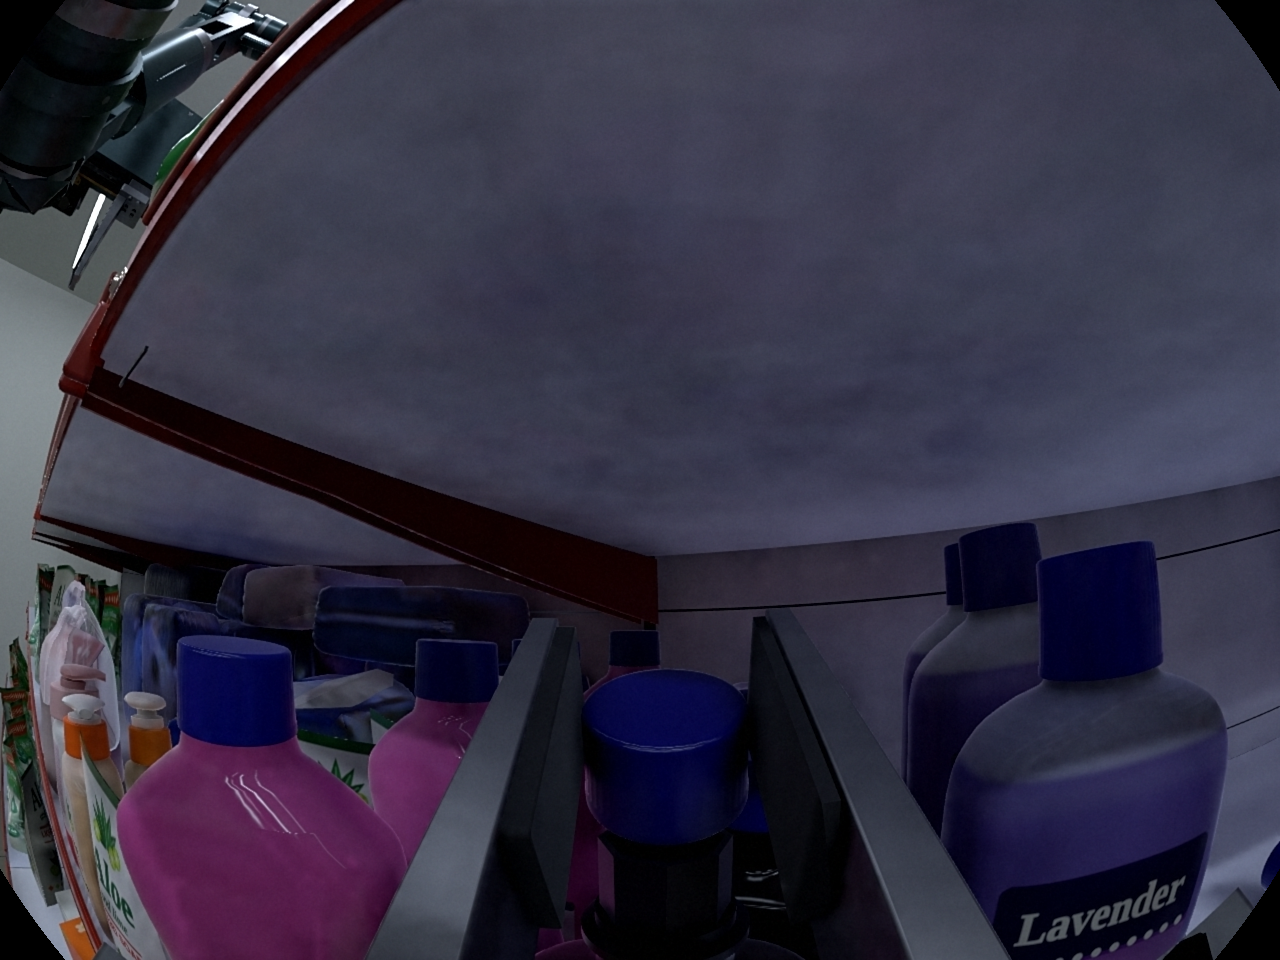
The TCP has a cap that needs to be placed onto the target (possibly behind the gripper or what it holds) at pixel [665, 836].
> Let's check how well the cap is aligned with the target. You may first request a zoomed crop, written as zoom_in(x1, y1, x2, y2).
zoom_in(550, 610, 840, 900)
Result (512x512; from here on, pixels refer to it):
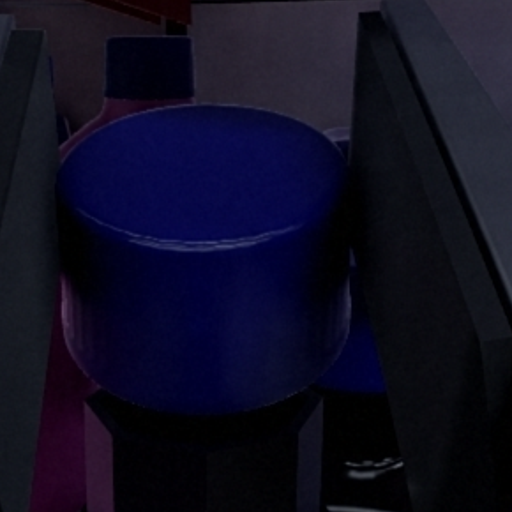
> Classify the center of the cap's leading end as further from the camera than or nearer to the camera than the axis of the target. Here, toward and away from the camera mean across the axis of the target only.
further
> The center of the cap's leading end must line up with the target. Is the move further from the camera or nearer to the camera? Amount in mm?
4.2 mm nearer
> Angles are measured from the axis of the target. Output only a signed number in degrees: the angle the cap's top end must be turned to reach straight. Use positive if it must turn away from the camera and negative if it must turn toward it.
21
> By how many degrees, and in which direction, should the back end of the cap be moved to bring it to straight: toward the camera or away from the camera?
21°, away from the camera
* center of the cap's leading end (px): (206, 319)
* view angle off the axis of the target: 66 degrees
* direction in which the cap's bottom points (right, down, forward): [0.04, 0.99, 0.10]
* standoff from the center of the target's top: 7.6 mm
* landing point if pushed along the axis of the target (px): (206, 384)
